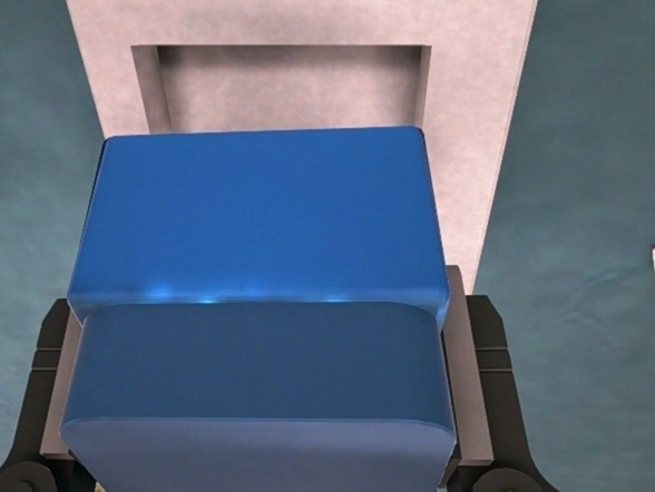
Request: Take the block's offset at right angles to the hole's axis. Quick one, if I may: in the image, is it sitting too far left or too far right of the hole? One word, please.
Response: left
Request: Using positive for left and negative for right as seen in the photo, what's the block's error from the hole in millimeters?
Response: +0.6 mm
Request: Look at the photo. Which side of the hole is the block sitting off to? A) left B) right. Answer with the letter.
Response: A
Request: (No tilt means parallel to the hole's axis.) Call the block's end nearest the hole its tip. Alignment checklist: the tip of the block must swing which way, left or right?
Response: right
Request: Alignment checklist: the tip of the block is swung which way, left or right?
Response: left
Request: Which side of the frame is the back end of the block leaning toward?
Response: Right
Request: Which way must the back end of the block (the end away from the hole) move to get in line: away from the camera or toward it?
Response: Toward it
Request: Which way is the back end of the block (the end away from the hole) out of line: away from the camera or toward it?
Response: Away from the camera
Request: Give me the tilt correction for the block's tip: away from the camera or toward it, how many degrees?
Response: Away from the camera, 7°
